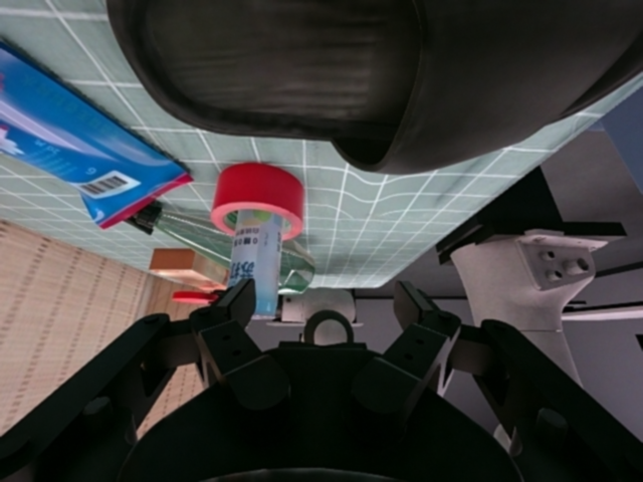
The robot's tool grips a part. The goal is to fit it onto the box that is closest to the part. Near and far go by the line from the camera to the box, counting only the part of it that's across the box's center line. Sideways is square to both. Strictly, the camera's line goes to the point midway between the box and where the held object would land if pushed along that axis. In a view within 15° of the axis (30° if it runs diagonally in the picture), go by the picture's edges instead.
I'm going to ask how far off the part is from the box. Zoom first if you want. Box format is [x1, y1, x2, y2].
[120, 210, 280, 370]
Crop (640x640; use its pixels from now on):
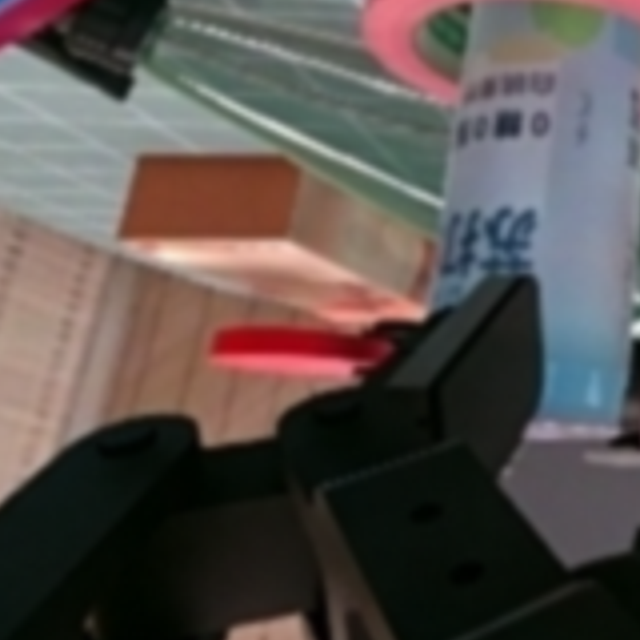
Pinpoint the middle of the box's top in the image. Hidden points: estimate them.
(312, 289)
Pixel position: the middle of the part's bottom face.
(306, 340)
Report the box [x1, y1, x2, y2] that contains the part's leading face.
[213, 326, 393, 351]
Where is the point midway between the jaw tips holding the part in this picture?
(373, 355)
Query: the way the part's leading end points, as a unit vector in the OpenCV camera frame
[0.01, -0.93, 0.37]
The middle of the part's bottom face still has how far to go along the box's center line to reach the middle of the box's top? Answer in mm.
29.1 mm
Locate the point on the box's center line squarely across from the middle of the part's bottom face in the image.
(302, 338)
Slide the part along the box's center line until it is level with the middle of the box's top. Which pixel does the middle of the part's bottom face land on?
(316, 291)
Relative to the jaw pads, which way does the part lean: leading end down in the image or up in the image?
up
